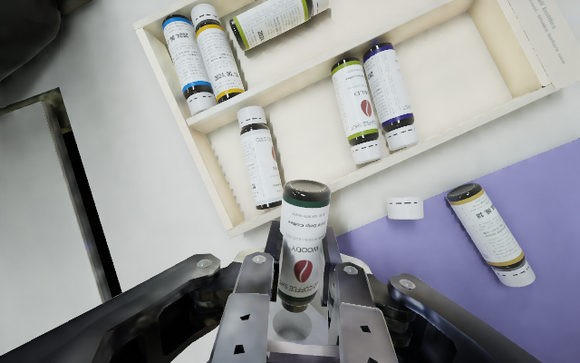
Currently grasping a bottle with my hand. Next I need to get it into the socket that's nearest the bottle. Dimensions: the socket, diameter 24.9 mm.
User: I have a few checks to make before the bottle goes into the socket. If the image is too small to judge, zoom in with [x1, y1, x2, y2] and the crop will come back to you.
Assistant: [120, 83, 400, 363]
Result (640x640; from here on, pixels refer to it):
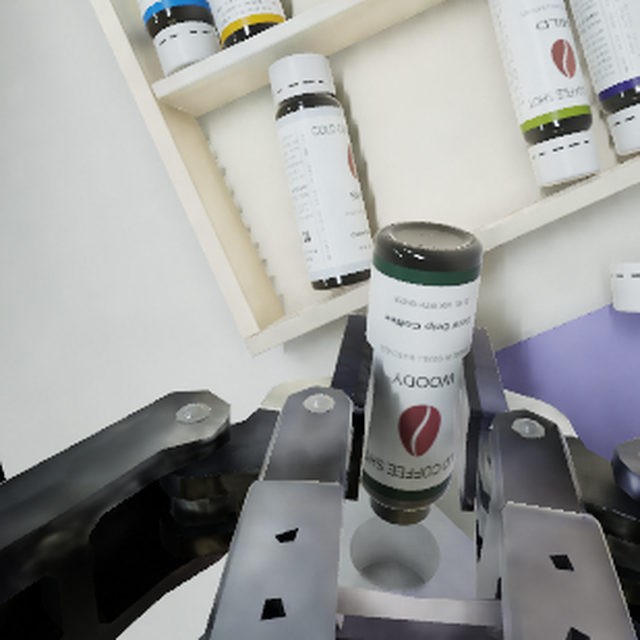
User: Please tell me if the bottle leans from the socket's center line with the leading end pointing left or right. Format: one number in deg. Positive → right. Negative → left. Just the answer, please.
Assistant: 0
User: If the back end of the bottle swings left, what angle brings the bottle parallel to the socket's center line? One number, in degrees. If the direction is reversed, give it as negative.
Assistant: 0
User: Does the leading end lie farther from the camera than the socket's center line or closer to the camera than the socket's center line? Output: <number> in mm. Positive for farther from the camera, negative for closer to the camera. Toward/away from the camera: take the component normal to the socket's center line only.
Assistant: -6
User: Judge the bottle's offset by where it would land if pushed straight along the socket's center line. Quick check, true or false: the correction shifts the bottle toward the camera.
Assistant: False
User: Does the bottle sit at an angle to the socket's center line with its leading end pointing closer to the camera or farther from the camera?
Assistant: farther
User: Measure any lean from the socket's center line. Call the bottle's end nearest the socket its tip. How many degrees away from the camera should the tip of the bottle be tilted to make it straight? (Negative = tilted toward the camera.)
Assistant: -2°
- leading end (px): [400, 499]
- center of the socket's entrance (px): [394, 549]
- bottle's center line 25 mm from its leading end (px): [409, 414]
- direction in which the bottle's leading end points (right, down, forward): [-0.08, 0.95, 0.29]
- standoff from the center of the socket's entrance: 22 mm
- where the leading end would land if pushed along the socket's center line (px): [392, 569]
